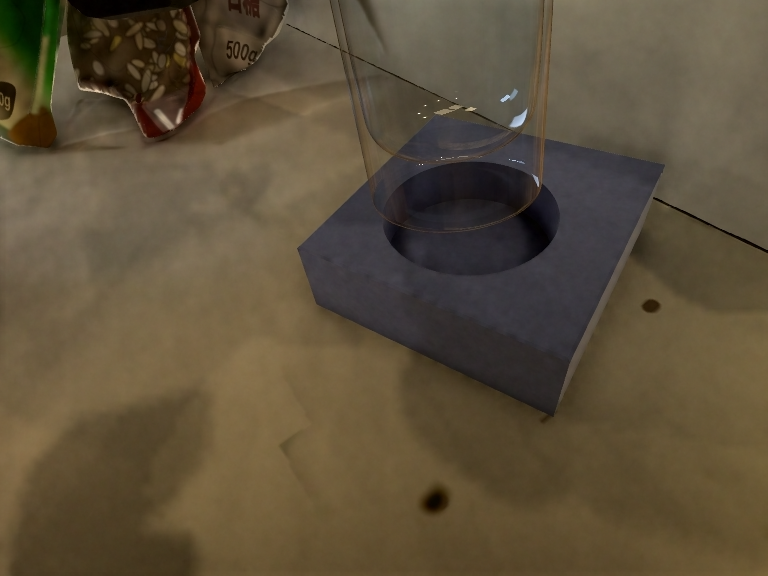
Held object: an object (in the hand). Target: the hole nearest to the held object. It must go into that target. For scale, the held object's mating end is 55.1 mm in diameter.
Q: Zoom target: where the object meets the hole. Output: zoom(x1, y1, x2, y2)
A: zoom(250, 0, 640, 390)
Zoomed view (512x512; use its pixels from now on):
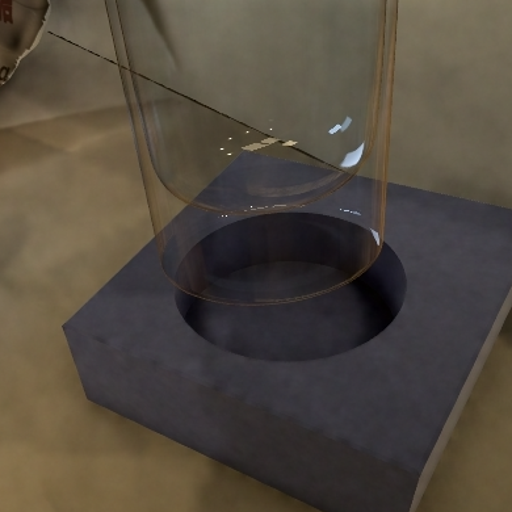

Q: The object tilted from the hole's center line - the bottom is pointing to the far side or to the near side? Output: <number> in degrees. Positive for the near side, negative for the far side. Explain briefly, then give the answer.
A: If it were straight, the object would be seen about 53° from end-on
It's seen about 63° from end-on
Its top leans 63 - 53 = 10° to the far side, so its bottom points to the near side
=> 10

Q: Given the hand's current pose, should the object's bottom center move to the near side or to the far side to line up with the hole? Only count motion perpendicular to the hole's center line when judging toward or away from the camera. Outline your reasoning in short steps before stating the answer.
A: Bottom at (268, 251), hole at (286, 278)
Gap along the axis ≈ 5.5 mm
Pushed straight in, it lands at (268, 268)
Its miss has a component of 9.7 px to the far side
Scale that way ≈ 2.51 px/mm
Offset = 9.7 / 2.51 = 3.9 mm
=> near side

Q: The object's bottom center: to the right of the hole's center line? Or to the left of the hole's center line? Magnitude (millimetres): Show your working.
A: Bottom at (268, 251), hole at (286, 278)
Gap along the axis ≈ 5.5 mm
Pushed straight in, it lands at (268, 268)
Its miss has a component of 17.7 px left
Scale that way ≈ 3.97 px/mm
Offset = 17.7 / 3.97 = 4.5 mm
=> 4.5 mm left

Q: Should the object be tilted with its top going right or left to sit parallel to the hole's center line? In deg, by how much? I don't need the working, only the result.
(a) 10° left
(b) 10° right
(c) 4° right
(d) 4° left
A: c

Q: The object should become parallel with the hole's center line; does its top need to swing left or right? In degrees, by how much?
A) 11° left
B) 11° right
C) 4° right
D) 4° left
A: C
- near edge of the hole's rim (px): (287, 361)
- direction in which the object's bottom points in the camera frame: [0.16, 0.79, 0.60]
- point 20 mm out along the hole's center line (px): (287, 210)
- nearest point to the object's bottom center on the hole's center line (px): (286, 260)
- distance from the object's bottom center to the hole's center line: 5.9 mm
